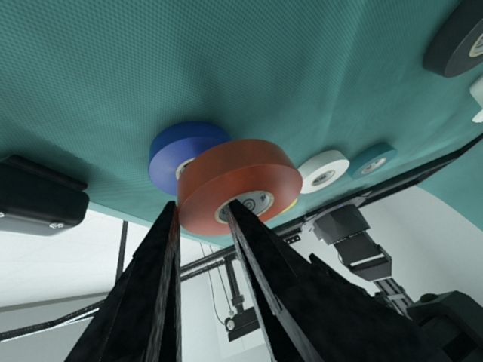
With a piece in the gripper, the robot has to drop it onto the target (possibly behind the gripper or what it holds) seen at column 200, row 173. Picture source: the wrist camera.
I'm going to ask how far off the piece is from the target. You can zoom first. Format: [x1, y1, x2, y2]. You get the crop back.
[120, 0, 390, 270]
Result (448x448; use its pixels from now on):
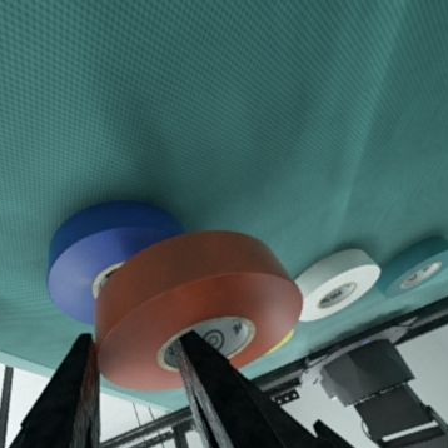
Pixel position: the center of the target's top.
[133, 288]
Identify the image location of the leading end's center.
[193, 307]
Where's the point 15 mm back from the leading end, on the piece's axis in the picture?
[204, 338]
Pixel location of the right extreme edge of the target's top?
[202, 269]
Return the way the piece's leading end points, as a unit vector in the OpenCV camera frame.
[-0.29, -0.76, 0.58]
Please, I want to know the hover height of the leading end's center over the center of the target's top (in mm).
29 mm
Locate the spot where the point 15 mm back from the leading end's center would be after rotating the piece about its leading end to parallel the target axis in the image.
[205, 338]
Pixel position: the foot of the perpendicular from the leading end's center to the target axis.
[143, 337]
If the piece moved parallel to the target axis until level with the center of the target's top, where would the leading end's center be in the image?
[175, 259]
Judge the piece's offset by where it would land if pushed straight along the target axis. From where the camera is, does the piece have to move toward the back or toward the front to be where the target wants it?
back
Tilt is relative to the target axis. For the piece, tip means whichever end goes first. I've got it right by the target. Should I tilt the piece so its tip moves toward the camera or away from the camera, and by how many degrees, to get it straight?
Tip toward the camera, 3°
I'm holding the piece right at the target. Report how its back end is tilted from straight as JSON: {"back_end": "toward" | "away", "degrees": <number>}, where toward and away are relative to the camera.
{"back_end": "toward", "degrees": 3}
